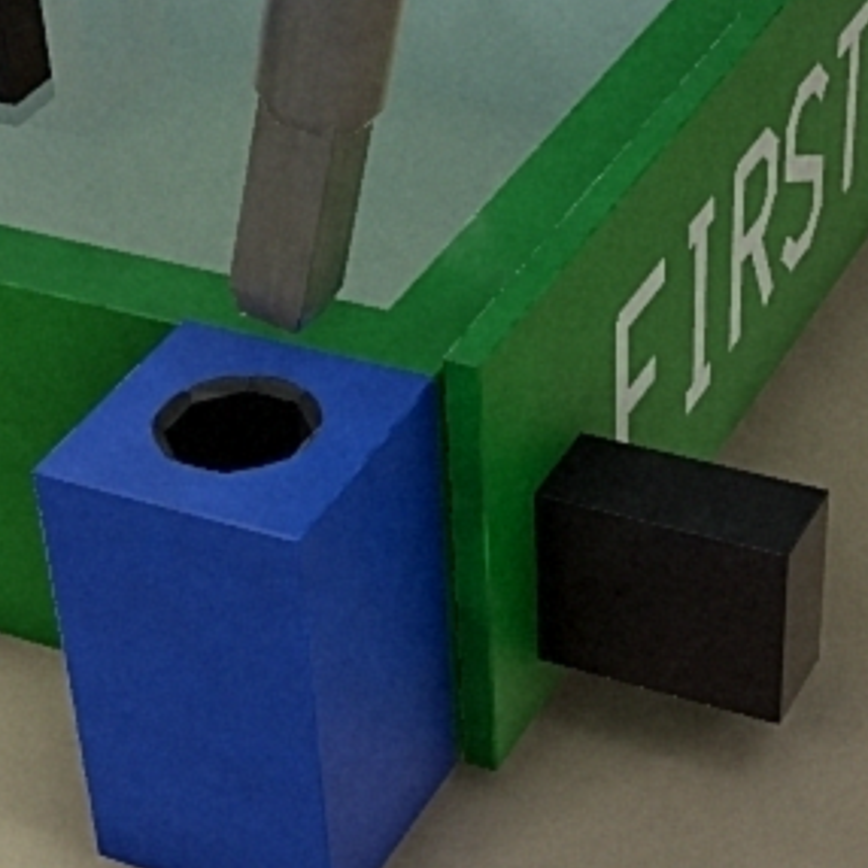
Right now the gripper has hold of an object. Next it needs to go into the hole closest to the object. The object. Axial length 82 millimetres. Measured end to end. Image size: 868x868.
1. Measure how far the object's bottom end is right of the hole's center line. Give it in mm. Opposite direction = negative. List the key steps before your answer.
Leading end at (281, 312), hole at (237, 422)
Gap along the axis ≈ 9.4 mm
Pushed straight in, it lands at (289, 398)
Its miss has a component of 54.5 px right
Scale that way ≈ 10.67 px/mm
Offset = 54.5 / 10.67 = 5.1 mm
Answer: +5.1
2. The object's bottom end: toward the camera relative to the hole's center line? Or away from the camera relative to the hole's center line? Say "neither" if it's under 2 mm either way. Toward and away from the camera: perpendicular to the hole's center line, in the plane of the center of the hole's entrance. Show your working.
Leading end at (281, 312), hole at (237, 422)
Gap along the axis ≈ 9.4 mm
Pushed straight in, it lands at (289, 398)
Its miss has a component of 18.5 px away from the camera
Scale that way ≈ 5.94 px/mm
Offset = 18.5 / 5.94 = 3.1 mm
Answer: Away
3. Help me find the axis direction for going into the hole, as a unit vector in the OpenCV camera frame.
[0.06, 0.77, 0.63]
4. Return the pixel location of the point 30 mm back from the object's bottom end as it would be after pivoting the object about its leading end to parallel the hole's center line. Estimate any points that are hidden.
(252, 10)
